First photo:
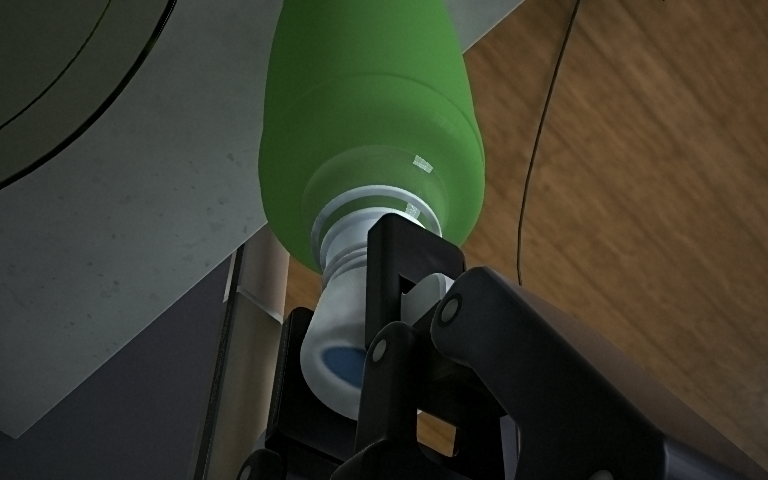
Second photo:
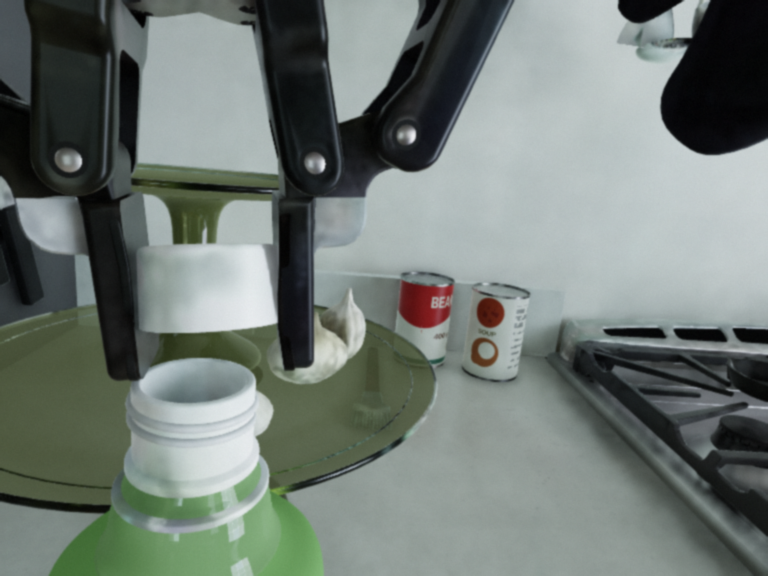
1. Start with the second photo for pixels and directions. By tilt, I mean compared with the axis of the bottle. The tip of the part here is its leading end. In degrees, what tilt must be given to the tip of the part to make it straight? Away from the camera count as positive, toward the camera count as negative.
+12°
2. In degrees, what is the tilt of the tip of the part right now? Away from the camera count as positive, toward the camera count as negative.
-12°
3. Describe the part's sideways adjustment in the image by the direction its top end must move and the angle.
Right, 3°
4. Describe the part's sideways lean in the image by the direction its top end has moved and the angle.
Left, 3°
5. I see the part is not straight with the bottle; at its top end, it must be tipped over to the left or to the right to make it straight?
It must be tipped to the right.
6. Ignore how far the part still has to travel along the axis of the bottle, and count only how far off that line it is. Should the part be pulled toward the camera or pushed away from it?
pulled
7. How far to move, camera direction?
1.9 mm toward the camera.
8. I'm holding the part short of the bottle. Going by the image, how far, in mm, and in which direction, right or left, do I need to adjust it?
3.8 mm, left
